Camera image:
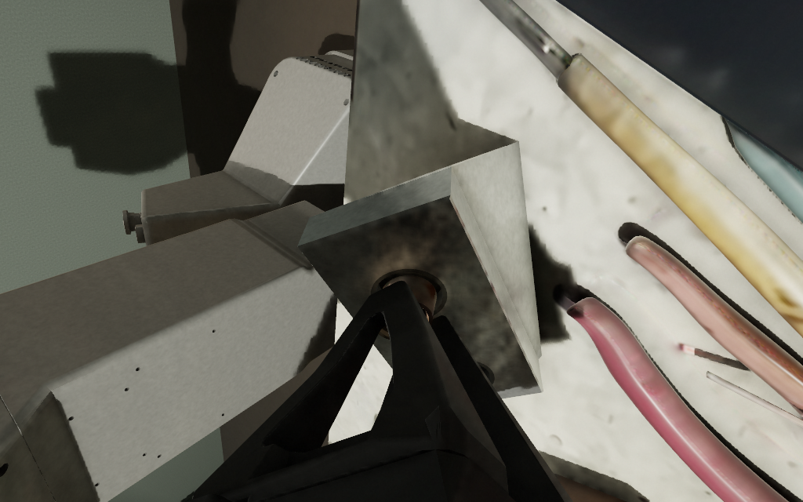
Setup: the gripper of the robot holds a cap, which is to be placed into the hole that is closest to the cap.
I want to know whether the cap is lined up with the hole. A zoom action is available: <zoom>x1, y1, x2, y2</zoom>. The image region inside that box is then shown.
<zoom>350, 230, 470, 350</zoom>
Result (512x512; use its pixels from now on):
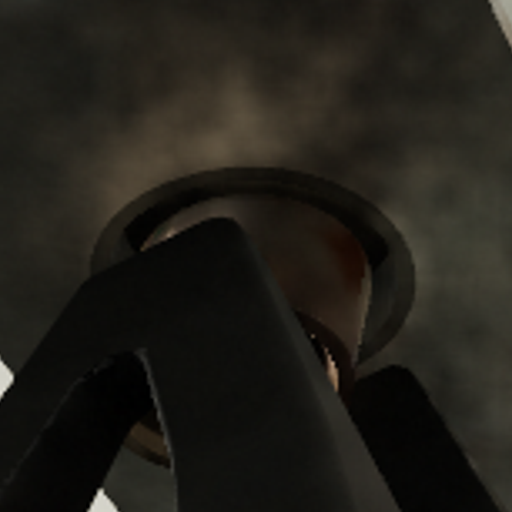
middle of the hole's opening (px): (251, 283)
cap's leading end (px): (251, 276)
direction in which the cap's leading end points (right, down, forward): [0.09, -0.64, 0.76]
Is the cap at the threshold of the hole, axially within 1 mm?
yes
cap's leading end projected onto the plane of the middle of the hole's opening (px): (252, 270)
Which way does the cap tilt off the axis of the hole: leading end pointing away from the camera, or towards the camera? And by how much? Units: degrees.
away, 1 degree
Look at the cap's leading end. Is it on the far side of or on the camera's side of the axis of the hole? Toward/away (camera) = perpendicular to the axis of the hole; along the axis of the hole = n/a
camera's side
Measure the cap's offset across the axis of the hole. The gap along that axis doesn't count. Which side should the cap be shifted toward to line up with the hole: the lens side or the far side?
the far side
